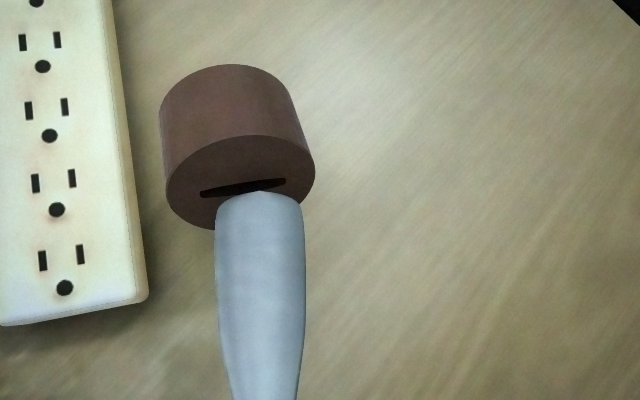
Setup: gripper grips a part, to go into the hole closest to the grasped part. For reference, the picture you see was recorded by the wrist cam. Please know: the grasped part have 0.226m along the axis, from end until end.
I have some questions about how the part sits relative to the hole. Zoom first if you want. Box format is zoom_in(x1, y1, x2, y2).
zoom_in(140, 60, 470, 390)
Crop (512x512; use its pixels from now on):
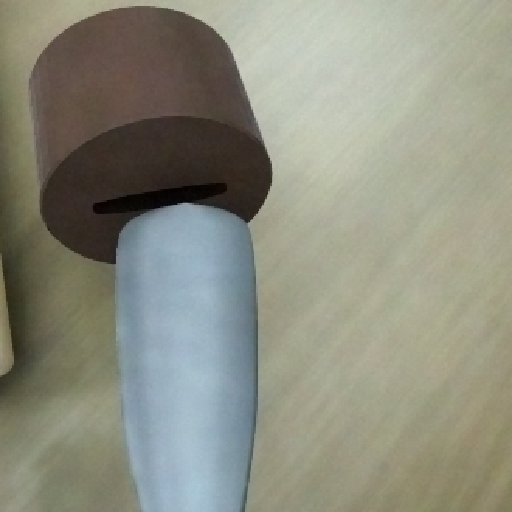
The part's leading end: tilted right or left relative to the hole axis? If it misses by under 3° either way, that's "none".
right
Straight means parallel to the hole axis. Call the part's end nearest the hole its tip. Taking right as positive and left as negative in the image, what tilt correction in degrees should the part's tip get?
-10°
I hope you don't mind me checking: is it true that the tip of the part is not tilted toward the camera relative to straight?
Yes
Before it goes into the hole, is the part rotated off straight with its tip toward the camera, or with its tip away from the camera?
It's rotated with its tip away from the camera.
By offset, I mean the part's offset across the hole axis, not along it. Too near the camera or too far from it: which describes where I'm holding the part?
Too near the camera.
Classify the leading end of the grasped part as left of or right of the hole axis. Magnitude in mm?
right, 4.1 mm
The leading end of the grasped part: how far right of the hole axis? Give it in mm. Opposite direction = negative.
+4.1
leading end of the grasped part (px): (185, 205)
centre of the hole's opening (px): (161, 199)
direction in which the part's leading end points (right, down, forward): [-0.09, -0.79, 0.61]
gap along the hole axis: 10.6 mm
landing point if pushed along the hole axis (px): (174, 161)
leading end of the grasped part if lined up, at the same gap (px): (171, 242)
